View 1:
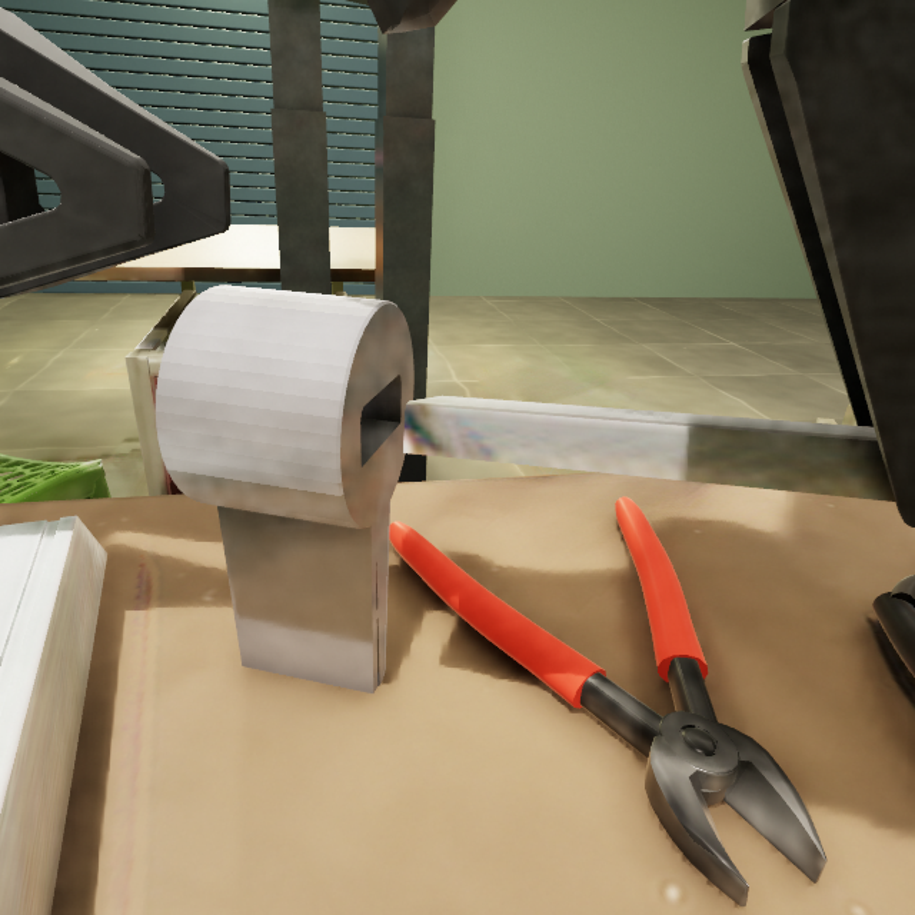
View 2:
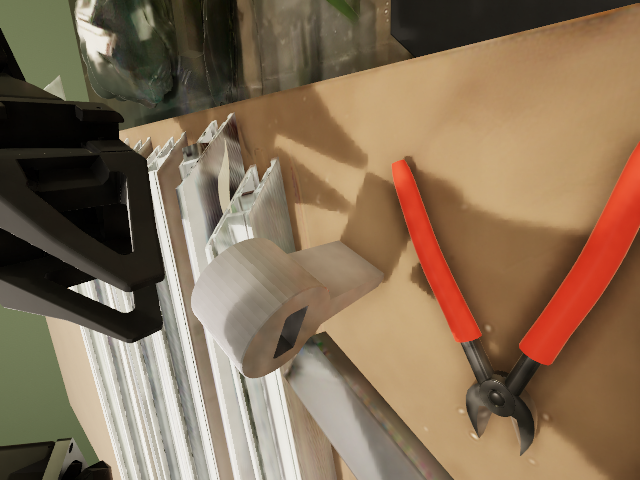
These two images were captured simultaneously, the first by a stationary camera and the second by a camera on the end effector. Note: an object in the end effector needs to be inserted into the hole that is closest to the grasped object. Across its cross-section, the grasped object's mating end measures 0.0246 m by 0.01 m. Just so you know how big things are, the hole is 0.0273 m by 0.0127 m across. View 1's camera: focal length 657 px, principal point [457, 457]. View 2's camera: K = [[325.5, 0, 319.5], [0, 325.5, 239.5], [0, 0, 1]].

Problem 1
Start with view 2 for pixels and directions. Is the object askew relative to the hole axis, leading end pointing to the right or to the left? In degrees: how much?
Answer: Right, 5°

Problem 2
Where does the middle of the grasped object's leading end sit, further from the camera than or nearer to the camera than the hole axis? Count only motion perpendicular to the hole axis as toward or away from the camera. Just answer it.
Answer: Further

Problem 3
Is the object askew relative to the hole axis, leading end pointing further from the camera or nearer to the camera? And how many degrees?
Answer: 0°

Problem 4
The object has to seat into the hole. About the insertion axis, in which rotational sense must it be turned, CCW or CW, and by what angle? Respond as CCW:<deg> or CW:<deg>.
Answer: CCW:14

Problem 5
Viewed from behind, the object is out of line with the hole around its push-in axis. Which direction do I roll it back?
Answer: Counterclockwise

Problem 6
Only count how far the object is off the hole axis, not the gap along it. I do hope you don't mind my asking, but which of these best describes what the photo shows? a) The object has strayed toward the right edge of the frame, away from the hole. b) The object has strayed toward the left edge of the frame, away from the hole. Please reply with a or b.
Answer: b

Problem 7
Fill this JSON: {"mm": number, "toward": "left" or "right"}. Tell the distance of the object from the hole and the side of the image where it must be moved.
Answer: {"mm": 2.0, "toward": "right"}
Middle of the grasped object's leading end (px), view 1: [424, 421]
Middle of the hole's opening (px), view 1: [382, 416]
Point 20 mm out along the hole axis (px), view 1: [472, 428]
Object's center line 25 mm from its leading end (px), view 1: [541, 431]
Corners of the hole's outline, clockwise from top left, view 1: [360, 409], [401, 371], [400, 422], [360, 468]
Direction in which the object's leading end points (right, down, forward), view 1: [-0.96, -0.09, 0.27]
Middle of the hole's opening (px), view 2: [290, 333]
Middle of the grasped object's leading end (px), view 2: [303, 353]
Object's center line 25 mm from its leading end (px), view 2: [343, 405]
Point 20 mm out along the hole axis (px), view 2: [322, 366]
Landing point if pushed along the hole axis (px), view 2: [287, 337]
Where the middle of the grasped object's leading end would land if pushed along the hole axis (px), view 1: [379, 415]

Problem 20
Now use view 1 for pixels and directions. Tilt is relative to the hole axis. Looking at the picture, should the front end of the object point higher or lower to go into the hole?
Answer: higher

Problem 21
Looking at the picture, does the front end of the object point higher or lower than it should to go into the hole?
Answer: lower
